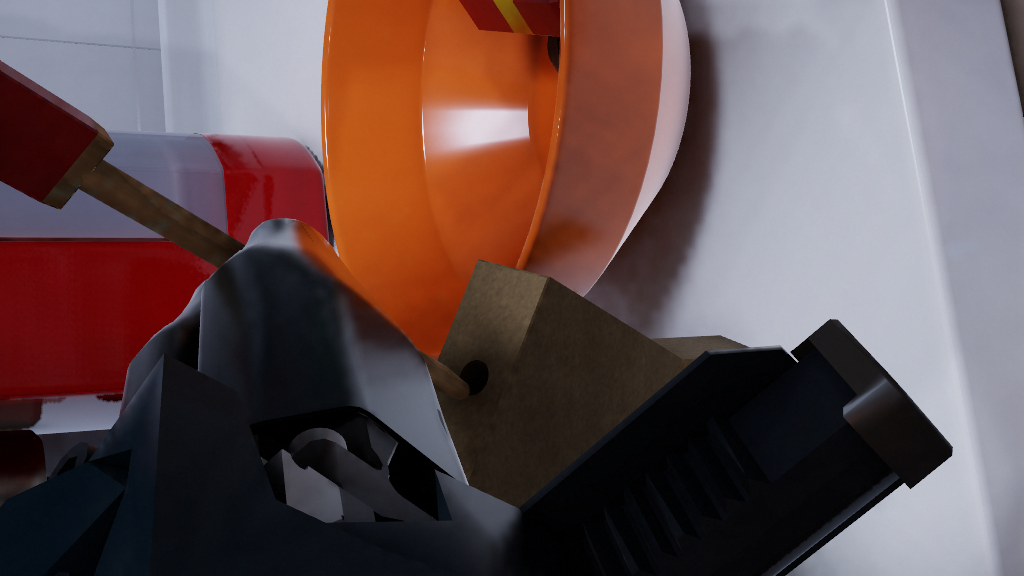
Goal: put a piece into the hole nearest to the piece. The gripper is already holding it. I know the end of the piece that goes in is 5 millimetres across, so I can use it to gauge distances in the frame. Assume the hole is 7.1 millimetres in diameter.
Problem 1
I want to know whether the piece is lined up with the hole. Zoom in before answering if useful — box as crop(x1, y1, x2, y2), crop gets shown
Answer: crop(380, 350, 500, 470)
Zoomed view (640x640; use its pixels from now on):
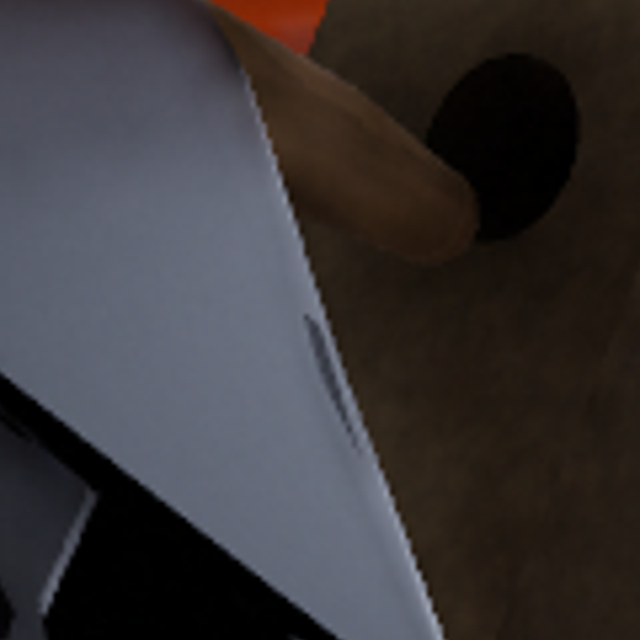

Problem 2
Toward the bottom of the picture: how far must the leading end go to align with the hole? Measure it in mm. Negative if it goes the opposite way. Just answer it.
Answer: -3.4

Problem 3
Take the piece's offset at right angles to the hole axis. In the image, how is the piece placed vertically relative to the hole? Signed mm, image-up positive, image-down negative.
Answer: -3.4 mm

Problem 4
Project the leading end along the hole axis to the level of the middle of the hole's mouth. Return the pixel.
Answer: (482, 241)

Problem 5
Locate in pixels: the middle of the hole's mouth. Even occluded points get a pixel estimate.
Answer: (500, 147)

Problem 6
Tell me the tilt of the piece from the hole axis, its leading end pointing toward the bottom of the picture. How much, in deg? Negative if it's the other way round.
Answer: 5

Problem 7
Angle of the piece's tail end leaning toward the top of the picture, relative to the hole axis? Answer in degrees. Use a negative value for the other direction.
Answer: 5

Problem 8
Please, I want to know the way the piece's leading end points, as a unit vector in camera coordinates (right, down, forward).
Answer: [0.54, 0.41, 0.73]

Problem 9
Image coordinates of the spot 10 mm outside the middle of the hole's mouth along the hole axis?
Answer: (329, 70)

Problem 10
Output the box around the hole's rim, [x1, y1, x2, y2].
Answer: [422, 52, 579, 242]

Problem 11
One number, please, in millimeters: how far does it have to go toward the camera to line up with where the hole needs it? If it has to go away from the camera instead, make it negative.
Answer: -1.0 mm

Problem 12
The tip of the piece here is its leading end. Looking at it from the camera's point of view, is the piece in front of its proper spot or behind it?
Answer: front

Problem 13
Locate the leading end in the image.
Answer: (458, 230)

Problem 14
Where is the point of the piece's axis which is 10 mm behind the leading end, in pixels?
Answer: (292, 134)
